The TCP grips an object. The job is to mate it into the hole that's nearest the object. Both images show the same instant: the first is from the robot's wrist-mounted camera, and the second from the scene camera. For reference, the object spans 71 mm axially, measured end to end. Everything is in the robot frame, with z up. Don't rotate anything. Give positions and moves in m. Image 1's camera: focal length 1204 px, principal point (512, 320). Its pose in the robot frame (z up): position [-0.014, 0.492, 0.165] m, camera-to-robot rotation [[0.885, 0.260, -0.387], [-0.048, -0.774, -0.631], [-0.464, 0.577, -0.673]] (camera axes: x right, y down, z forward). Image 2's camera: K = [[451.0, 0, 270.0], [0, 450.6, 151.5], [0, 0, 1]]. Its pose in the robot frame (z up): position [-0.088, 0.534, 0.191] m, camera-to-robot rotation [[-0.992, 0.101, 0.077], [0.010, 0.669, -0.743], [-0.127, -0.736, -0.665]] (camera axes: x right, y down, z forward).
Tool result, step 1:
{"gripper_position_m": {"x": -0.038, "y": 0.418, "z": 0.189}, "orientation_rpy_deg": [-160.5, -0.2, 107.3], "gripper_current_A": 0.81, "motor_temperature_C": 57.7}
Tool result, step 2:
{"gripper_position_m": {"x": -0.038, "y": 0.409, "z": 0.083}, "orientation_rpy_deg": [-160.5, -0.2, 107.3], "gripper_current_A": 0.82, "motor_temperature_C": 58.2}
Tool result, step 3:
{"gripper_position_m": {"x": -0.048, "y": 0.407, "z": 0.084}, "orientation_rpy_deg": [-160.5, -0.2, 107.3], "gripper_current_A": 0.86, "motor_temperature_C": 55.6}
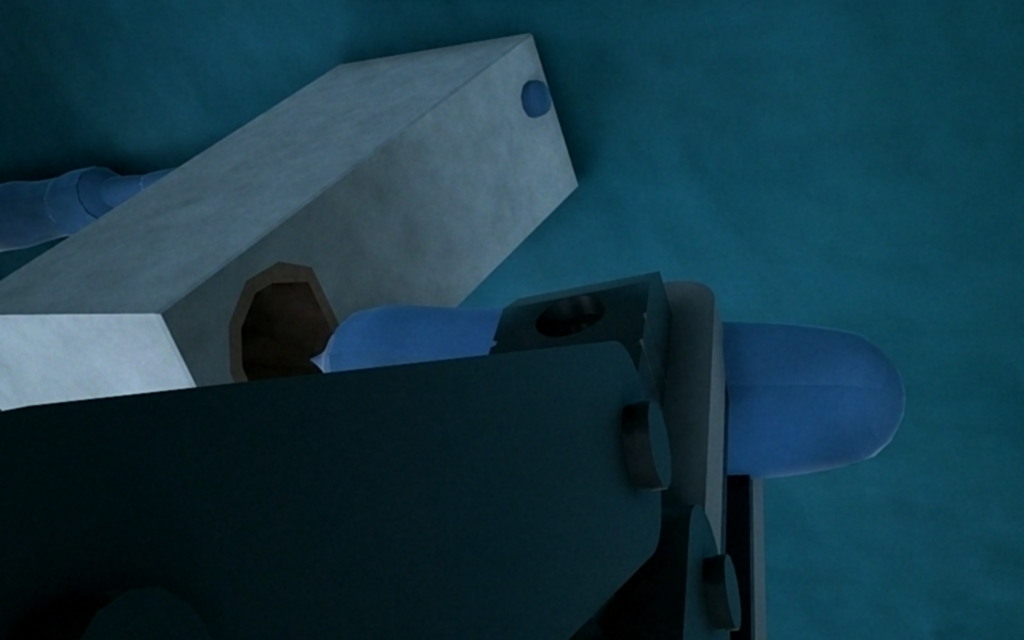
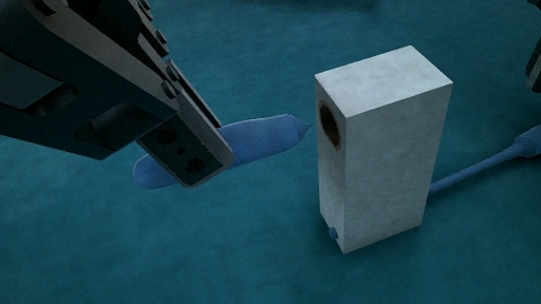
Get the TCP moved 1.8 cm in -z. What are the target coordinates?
{"x": -0.048, "y": 0.407, "z": 0.066}

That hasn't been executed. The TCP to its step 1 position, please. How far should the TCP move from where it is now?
{"x": 0.010, "y": 0.011, "z": 0.105}
